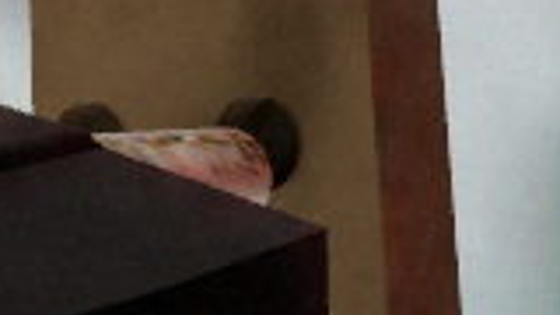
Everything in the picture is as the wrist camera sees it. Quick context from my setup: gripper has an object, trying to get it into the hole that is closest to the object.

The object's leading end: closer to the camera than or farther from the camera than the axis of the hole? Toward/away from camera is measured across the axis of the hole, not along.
closer
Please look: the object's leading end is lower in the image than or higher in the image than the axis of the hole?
lower
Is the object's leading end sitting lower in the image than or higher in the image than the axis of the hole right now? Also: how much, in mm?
lower, 4.8 mm
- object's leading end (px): [229, 176]
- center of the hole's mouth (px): [255, 143]
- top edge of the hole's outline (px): [249, 94]
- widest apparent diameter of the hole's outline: 99 px
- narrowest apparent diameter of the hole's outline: 87 px
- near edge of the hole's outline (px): [299, 138]
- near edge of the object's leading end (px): [272, 171]
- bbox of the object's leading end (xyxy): [186, 127, 272, 225]
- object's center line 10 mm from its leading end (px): [199, 179]
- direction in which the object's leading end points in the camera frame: [0.54, 0.12, 0.83]
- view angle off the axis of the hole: 27°
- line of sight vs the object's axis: 27°
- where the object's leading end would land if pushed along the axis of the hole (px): [268, 171]
